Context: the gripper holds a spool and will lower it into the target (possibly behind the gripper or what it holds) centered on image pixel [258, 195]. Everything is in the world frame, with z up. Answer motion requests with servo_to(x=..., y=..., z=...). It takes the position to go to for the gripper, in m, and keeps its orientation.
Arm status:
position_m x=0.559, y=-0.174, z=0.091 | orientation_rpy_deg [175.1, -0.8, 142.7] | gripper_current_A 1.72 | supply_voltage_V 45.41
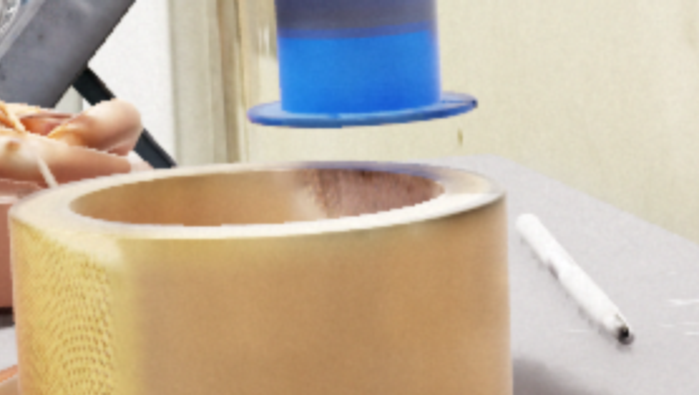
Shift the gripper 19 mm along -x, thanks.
servo_to(x=0.540, y=-0.174, z=0.091)
